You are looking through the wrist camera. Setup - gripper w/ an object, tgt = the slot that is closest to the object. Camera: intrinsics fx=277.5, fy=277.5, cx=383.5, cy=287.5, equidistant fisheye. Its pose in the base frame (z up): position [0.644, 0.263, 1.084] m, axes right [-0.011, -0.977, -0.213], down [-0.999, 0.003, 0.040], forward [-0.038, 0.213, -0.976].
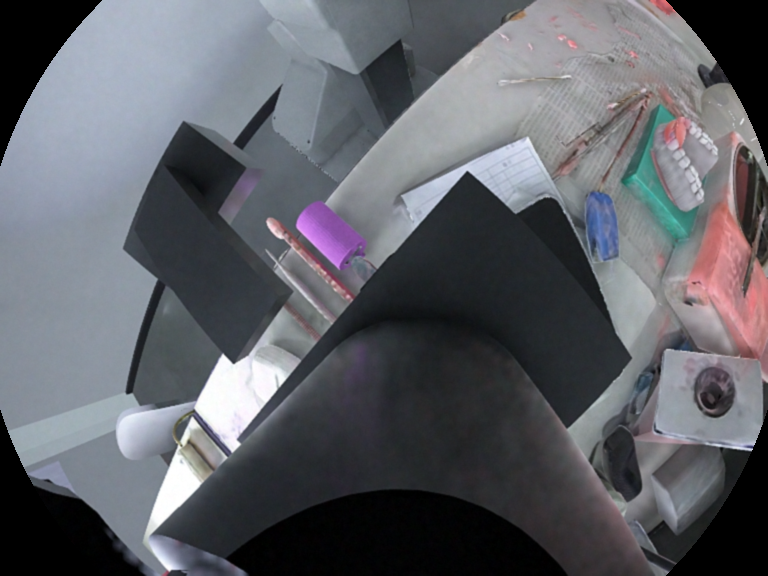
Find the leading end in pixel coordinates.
(352, 258)

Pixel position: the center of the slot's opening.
(353, 255)

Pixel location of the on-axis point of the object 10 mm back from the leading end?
(364, 269)

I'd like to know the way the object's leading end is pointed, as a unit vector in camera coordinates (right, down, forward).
[-0.72, -0.68, 0.14]

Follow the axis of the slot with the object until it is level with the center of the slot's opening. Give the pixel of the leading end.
(349, 255)

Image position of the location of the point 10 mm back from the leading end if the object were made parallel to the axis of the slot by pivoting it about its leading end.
(364, 269)

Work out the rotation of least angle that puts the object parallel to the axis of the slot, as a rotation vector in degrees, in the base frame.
[0, 0, 0]

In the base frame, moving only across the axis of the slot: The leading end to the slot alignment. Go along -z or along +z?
-z

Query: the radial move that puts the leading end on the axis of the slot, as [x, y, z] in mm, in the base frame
[0.5, -0.5, -5.3]

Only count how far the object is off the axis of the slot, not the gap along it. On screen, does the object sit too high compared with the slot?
No

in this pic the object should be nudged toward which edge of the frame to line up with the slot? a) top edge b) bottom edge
a

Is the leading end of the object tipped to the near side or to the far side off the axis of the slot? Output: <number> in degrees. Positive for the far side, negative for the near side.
0

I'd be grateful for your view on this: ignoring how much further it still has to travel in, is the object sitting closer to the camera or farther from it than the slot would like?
closer

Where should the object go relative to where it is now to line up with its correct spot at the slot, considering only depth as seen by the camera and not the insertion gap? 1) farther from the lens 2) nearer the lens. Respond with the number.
1
